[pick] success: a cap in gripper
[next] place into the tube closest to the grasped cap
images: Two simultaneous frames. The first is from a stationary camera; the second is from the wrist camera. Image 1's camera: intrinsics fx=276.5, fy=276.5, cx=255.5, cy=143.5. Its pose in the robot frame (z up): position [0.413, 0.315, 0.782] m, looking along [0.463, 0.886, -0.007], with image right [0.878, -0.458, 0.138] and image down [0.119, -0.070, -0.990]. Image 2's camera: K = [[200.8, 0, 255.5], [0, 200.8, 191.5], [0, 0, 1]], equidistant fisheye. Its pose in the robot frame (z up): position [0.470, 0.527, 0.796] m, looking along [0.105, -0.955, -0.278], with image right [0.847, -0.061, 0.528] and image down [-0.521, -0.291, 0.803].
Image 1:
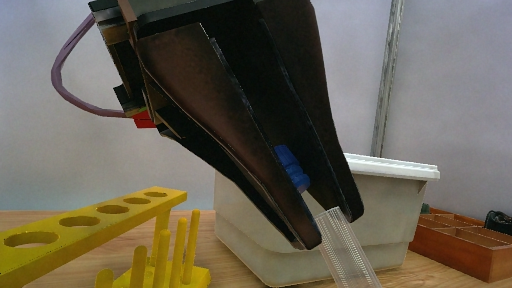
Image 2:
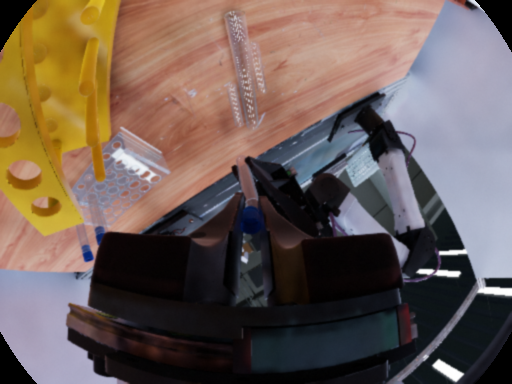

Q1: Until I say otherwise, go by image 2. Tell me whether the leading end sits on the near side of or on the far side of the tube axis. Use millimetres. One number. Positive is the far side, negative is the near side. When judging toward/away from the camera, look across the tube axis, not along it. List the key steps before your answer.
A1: Image 2: leading end at (251, 211), tube at (252, 205)
Image 1: leading end at (299, 190), tube at (323, 214)
Let g be the gap along the axis, d the offset away from image 2's camera, and s the offset to the right in image 2
s ≈ -2.0 mm
In image 2 it looks 4.1 mm out along the axis: 0.65 g + 0.76 d + 0.01 s = 4.1
In image 1 it looks 10.4 mm out along the axis: 1.0 g + 0.07 d - 0.04 s = 10.4
Solving: g = 10.6 mm, d = -3.6 mm
Answer: -3.6
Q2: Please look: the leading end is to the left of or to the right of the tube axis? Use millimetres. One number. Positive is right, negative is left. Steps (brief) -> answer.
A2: Leading end at (251, 211), tube at (252, 205)
Gap along the axis ≈ 10.6 mm
Pushed straight in, it lands at (248, 201)
Its miss has a component of 2.8 px left
Scale that way ≈ 1.38 px/mm
Offset = 2.8 / 1.38 = 2.0 mm
Answer: -2.0
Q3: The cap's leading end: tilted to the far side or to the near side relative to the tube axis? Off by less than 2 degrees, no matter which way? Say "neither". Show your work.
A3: If it were straight, the cap would be seen about 43° from end-on
It's seen about 33° from end-on
Its rear end leans 43 - 33 = 10° to the near side, so its leading end points to the far side
Answer: Far side
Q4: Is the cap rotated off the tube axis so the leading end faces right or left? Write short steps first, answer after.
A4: Leading end at (251, 211)
10 mm back along its center line: (250, 220)
If it were straight, that would be at (253, 221)
The difference has a component of 2.1 px left
At about 1.57 px/mm, that's 2.1 / 1.57 = 1.3 mm
Its rear end leans asin(1.3 / 10) = 7° that way, so its leading end points right
Answer: Right
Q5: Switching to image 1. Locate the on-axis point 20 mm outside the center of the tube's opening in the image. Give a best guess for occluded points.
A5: (297, 161)
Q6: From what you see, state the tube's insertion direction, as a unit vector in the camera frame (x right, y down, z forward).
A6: [0.37, 0.84, -0.39]
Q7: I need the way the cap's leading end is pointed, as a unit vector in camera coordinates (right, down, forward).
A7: [0.53, 0.70, -0.48]
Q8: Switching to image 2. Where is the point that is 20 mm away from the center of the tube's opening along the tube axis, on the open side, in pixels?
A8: (257, 224)
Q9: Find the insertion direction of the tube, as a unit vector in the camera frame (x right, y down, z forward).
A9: [-0.17, -0.59, 0.79]
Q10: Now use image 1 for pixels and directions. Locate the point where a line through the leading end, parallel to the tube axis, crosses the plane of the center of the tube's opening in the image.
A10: (313, 219)
